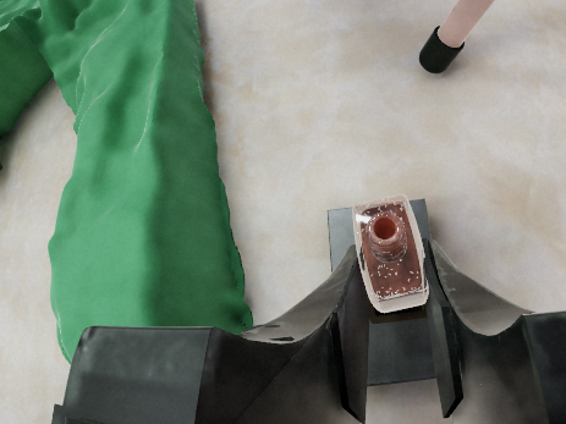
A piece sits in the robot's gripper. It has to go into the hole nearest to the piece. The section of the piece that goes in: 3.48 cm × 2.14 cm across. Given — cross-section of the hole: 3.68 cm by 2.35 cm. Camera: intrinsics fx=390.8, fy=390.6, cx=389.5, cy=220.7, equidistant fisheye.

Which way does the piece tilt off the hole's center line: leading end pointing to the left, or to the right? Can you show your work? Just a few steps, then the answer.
Leading end at [395, 269]
30 mm back along its center line: [388, 244]
If it were straight, that would be at [394, 249]
The difference has a component of 5.3 px to the left
At about 3.1 px/mm, that's 5.3 / 3.1 = 1.7 mm
Its upper end leans asin(1.7 / 30) = 3° that way, so its leading end points to the right
Answer: Right
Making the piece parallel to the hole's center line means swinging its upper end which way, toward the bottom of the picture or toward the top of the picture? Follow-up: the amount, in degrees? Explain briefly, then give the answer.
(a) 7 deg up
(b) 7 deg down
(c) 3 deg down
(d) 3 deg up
Leading end at [395, 269]
30 mm back along its center line: [388, 244]
If it were straight, that would be at [394, 249]
The difference has a component of 4.8 px toward the top of the picture
At about 2.98 px/mm, that's 4.8 / 2.98 = 1.6 mm
Its upper end leans asin(1.6 / 30) = 3° that way, so its leading end points toward the bottom of the picture
Answer: c
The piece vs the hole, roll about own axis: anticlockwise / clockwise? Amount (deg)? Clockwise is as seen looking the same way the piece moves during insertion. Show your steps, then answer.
Across its leading end, its midline runs from [370, 275] to [419, 264]
Matched to the hole, that would run from [370, 273] to [420, 266]
So it's rolled about 5° anticlockwise
Answer: Anticlockwise, 5 deg
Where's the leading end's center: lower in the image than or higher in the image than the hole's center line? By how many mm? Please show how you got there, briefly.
Leading end at [395, 269], hole at [394, 270]
Gap along the axis ≈ 8.7 mm
Pushed straight in, it lands at [395, 274]
Its miss has a component of 4.5 px toward the bottom of the picture
Scale that way ≈ 2.34 px/mm
Offset = 4.5 / 2.34 = 1.9 mm
Answer: Lower, 1.9 mm
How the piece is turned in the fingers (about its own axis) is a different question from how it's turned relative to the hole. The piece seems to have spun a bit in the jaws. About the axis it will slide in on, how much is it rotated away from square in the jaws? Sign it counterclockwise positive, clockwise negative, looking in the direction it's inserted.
8°
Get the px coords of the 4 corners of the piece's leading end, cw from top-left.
[363, 238], [410, 227], [429, 303], [378, 314]
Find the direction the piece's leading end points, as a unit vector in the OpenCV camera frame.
[0.08, 0.39, 0.92]
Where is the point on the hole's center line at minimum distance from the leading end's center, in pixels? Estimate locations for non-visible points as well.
[393, 265]
